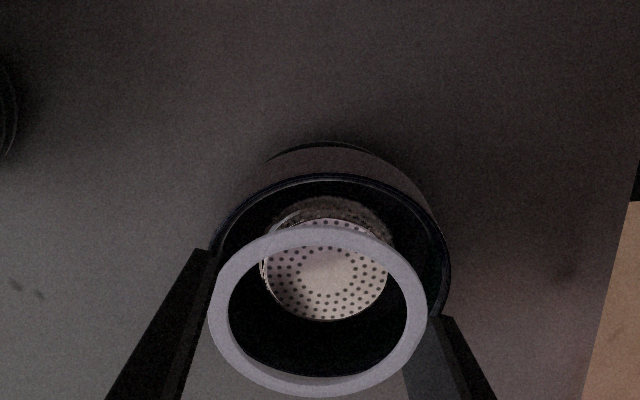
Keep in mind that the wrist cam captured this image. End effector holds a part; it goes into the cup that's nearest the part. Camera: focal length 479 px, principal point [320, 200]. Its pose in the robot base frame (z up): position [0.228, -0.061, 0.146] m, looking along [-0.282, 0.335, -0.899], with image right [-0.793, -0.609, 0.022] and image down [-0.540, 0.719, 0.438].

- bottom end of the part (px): [317, 317]
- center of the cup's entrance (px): [327, 286]
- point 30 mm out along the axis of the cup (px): [332, 369]
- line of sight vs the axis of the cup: 36°
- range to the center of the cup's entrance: 13.4 cm
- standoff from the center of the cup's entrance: 4.9 mm
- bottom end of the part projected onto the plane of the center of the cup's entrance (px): [317, 305]
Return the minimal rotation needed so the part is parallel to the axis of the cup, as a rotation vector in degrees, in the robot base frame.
[2, 0, 0]
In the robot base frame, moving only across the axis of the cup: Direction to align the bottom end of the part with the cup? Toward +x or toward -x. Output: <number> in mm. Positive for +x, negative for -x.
1.6
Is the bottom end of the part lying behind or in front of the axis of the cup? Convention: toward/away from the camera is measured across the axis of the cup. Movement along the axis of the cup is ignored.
behind
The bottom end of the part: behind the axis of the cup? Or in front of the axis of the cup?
behind
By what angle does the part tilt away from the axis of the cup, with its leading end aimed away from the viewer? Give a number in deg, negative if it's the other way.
-2
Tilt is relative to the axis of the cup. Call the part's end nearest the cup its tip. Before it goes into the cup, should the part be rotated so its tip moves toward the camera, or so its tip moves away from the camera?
It should be rotated so its tip moves away from the camera.
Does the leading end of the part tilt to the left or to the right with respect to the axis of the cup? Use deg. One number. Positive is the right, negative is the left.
1
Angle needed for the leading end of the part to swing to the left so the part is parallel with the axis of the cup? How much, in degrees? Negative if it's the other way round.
1
